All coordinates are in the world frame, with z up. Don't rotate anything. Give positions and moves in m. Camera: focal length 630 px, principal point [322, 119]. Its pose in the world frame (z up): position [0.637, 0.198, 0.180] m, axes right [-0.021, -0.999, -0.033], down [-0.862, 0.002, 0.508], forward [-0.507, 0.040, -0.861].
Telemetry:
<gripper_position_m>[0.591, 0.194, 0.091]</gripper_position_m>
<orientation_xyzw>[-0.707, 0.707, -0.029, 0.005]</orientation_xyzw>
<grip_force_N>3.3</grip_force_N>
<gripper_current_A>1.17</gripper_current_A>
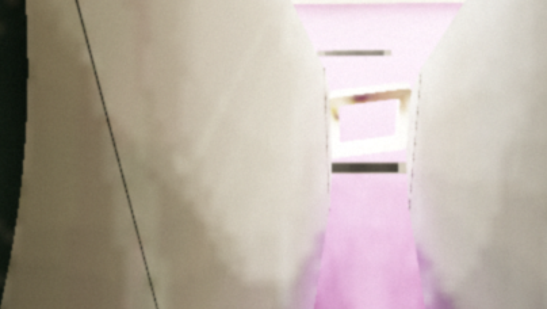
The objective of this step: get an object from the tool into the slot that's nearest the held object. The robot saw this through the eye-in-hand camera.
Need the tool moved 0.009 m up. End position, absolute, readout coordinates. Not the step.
[0.591, 0.194, 0.100]
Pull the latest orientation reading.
[-0.707, 0.707, -0.029, 0.005]
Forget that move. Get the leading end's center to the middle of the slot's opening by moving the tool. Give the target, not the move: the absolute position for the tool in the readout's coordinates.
[0.584, 0.196, 0.085]
